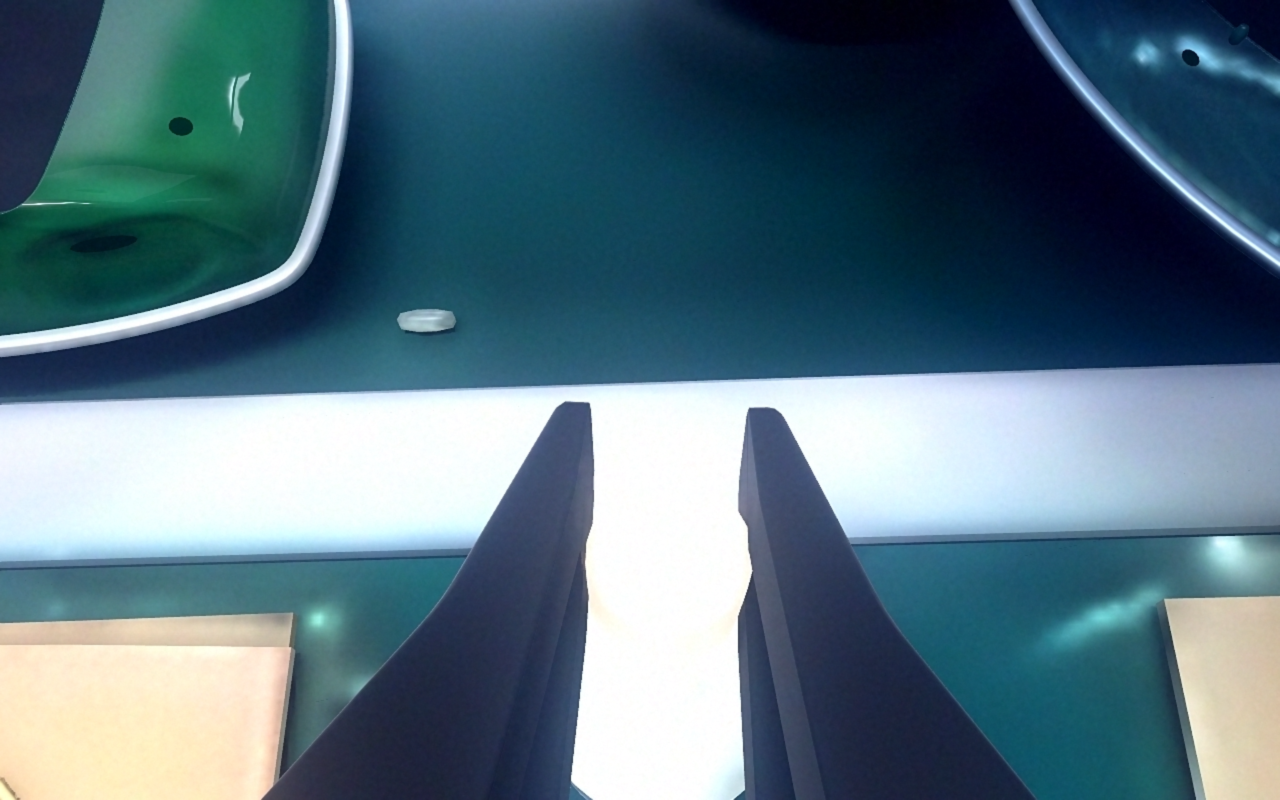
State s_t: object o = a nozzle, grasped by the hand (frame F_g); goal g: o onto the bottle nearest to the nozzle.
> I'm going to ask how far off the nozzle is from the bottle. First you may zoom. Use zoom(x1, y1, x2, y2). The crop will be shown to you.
zoom(460, 300, 960, 800)
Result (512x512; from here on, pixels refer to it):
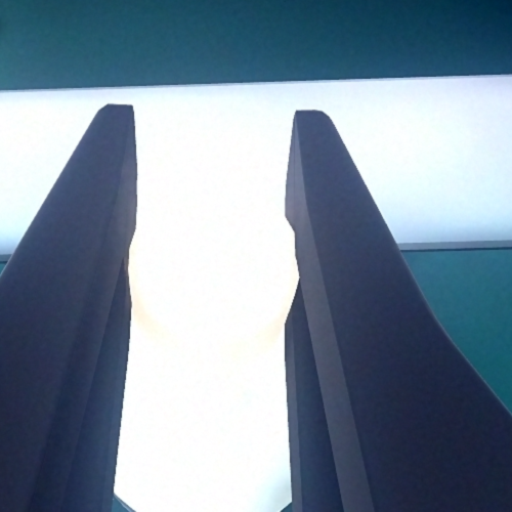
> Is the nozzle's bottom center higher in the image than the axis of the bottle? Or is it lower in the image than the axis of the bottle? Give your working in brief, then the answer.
Bottom at [209, 301], bottle at [209, 349]
Gap along the axis ≈ 39.6 mm
Pushed straight on, it lands at [210, 374]
Its miss has a component of 25.3 px toward the bottom of the picture
Scale that way ≈ 6.97 px/mm
Offset = 25.3 / 6.97 = 3.6 mm
=> Lower
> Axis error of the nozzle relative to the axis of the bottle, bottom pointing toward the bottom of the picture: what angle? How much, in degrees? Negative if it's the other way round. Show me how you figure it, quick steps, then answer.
Bottom at [209, 301]
30 mm back along its center line: [209, 222]
If it were straight, that would be at [208, 207]
The difference has a component of 14.7 px toward the bottom of the picture
At about 11.23 px/mm, that's 14.7 / 11.23 = 1.3 mm
Its rear end leans asin(1.3 / 30) = 2° that way, so its bottom points toward the top of the picture
=> -2
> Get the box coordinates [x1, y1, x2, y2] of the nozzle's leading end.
[131, 226, 286, 380]
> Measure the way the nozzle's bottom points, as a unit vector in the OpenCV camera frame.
[0.02, 0.40, 0.92]
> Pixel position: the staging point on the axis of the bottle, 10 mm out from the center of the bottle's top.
[209, 332]
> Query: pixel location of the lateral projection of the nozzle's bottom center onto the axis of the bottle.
[208, 269]
